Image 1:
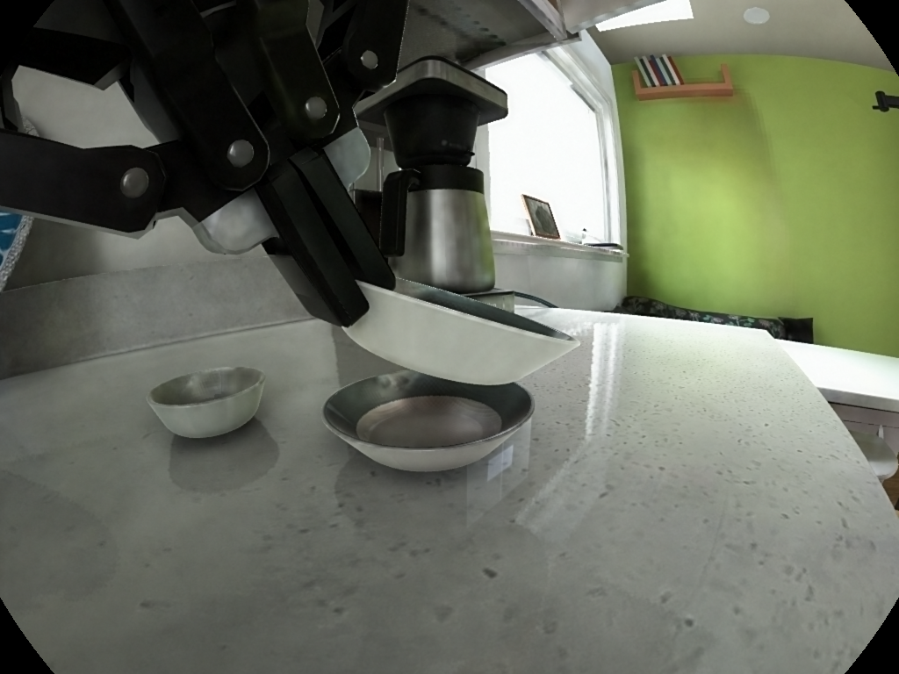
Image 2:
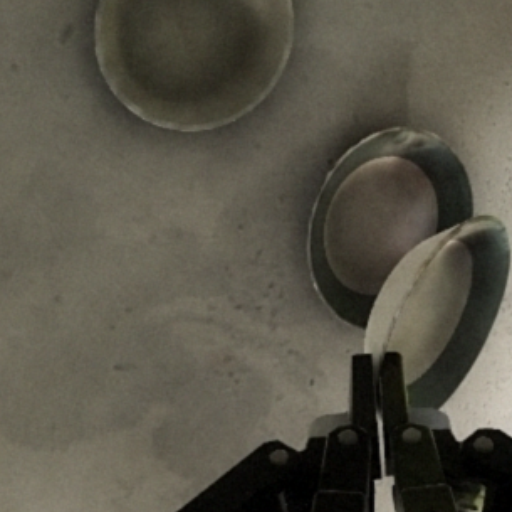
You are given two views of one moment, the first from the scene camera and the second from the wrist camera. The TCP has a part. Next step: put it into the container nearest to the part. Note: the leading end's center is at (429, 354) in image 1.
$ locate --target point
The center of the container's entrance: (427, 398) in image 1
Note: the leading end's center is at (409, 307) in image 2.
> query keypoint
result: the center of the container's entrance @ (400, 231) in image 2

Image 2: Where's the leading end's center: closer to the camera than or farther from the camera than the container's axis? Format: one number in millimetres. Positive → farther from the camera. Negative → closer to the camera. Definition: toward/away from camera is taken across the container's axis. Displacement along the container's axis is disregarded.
-2.8
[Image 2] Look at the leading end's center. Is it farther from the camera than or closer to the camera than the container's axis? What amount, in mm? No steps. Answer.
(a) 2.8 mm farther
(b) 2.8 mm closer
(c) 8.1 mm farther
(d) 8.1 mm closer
b
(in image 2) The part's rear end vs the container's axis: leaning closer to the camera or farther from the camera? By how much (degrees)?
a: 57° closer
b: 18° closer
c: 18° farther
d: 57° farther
c
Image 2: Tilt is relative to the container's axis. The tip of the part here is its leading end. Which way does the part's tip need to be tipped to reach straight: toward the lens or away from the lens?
Away from the lens, by 18°.
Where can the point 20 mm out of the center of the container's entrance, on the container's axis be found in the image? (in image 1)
(425, 352)
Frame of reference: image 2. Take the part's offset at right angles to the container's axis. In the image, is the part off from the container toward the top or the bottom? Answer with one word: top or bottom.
bottom
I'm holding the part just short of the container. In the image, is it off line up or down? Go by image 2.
down
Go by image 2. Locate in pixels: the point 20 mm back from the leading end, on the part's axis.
(451, 328)
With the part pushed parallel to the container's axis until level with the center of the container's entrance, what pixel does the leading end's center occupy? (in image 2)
(371, 288)
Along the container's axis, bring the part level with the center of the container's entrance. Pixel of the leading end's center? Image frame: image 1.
(432, 425)
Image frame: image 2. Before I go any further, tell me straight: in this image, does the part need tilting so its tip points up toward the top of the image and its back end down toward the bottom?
No
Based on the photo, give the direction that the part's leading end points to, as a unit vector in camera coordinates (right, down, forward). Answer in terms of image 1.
[-0.29, 0.94, 0.15]
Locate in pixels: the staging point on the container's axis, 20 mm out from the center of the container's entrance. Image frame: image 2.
(430, 241)
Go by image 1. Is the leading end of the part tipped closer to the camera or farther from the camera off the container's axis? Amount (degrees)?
Closer, 1°
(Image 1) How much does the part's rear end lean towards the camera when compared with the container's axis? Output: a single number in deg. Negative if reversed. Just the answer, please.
-1
